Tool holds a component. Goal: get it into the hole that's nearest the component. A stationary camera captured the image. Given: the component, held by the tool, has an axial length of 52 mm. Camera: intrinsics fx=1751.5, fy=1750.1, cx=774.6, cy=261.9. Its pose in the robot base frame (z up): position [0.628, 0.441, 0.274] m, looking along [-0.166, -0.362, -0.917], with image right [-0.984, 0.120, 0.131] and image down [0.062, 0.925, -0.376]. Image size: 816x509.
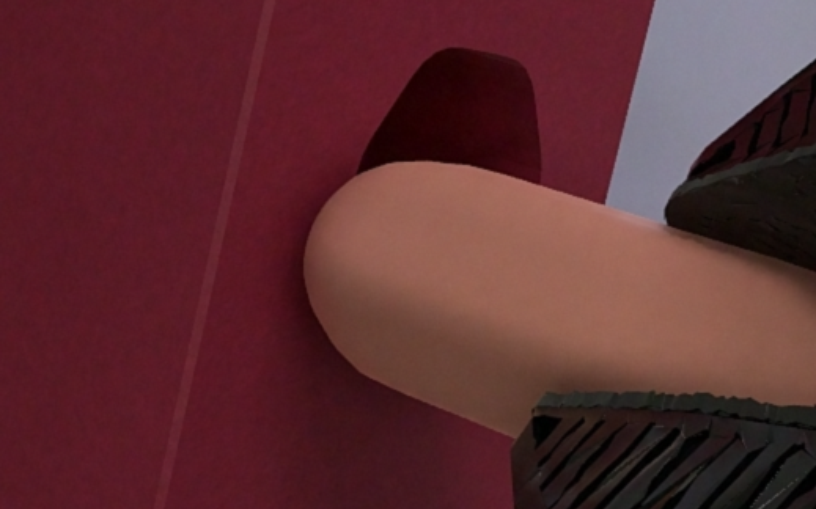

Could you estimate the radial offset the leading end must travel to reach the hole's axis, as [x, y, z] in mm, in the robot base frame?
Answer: [-9.5, -8.3, -5.9]
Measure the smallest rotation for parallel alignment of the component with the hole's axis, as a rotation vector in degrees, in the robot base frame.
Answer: [-1, -1, 0]
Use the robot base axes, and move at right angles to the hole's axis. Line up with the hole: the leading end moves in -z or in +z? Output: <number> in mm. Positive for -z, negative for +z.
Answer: 5.9
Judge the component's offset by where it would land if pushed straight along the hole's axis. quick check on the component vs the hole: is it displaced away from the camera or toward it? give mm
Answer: toward the camera, 10.9 mm
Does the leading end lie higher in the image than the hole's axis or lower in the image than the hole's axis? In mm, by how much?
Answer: Lower, 8.7 mm
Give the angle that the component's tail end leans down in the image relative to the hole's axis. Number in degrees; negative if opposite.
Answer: -1
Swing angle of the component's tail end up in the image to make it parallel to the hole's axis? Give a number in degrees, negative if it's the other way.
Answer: -1
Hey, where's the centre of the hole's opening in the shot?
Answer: [454, 180]
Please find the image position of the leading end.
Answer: [357, 247]
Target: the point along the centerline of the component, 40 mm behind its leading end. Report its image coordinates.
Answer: [729, 379]
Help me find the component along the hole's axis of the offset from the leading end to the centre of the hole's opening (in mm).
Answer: 1.2 mm
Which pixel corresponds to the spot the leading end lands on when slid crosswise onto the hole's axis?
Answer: [464, 184]
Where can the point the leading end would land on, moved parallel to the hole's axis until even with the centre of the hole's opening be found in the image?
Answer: [347, 243]
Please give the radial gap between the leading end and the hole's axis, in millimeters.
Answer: 13.9 mm
